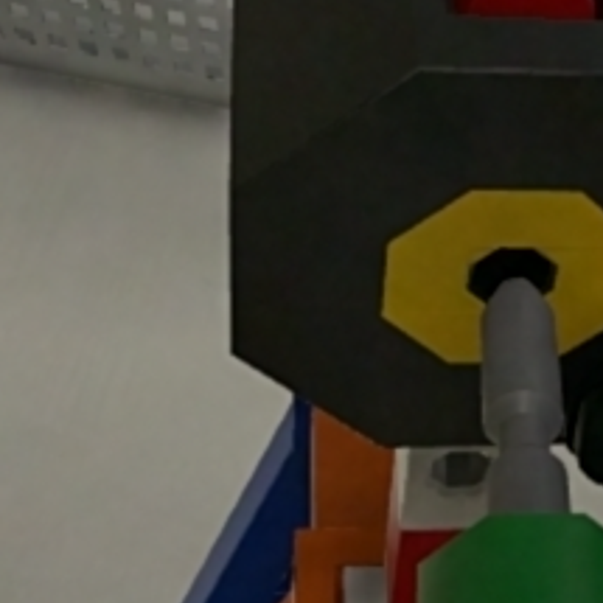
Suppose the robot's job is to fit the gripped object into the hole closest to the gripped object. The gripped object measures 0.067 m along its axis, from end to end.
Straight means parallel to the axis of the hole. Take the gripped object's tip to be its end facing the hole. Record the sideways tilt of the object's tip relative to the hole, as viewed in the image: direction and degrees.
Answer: Right, 3°

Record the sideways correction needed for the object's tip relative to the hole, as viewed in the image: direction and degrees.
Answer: Left, 3°

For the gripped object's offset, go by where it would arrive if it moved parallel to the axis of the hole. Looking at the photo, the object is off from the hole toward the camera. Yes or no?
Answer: Yes

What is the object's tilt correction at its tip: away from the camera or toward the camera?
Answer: The tip needs 11° toward the camera.

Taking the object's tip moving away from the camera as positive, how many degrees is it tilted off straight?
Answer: 11°
